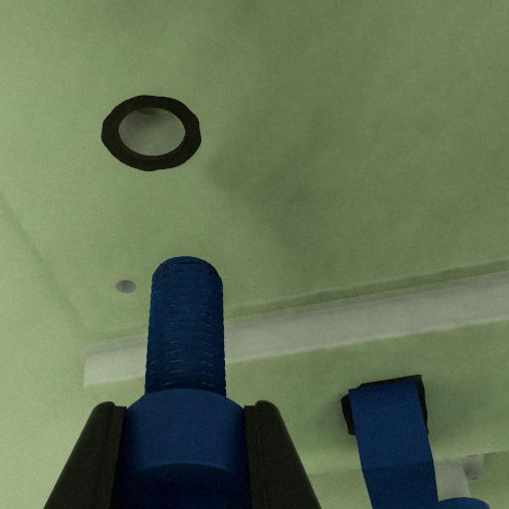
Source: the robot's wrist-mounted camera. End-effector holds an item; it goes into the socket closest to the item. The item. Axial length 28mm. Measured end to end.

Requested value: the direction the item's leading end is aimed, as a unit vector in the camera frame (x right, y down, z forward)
[0.03, -0.66, 0.75]

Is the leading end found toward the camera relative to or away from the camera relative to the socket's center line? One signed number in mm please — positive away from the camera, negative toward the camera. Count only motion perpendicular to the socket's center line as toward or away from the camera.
5.6

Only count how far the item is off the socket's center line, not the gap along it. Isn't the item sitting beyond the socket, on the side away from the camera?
Yes

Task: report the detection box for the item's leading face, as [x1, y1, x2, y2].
[151, 255, 222, 306]

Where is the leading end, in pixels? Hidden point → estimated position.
(187, 281)

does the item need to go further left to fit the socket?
yes

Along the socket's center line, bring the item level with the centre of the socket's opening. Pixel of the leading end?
(186, 167)

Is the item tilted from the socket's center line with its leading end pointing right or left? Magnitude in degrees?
right, 1 deg

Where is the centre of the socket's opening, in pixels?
(151, 134)

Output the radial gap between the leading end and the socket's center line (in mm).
7.3 mm

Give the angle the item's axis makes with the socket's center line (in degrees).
6 deg
